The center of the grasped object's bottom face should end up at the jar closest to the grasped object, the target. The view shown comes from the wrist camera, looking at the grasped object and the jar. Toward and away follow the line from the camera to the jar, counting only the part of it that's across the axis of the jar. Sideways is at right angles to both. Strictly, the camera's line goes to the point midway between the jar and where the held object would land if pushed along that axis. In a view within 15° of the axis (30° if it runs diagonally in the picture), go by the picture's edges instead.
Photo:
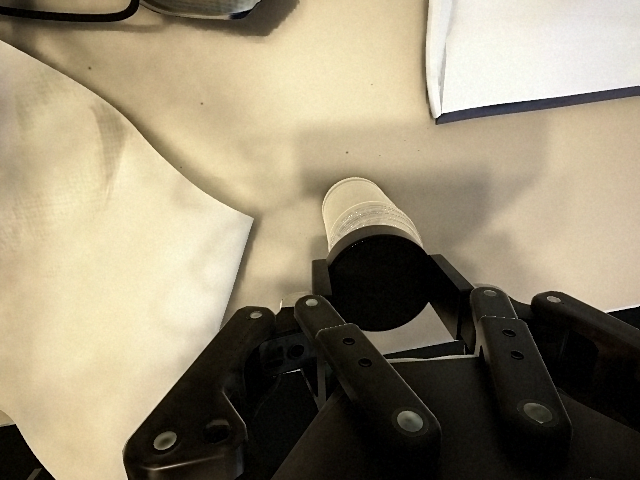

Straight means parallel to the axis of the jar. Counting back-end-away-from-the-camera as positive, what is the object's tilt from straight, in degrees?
3 degrees
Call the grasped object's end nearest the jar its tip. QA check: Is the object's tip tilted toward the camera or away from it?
The tip is tilted 3° toward the camera.
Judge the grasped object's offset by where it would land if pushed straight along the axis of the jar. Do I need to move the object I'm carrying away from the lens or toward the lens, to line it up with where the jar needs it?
I need to move it toward the lens.
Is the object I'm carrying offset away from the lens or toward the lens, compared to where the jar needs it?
It's offset away from the lens.
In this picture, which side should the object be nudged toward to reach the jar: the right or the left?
It should be nudged toward the right.
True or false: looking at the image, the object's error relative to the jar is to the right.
False
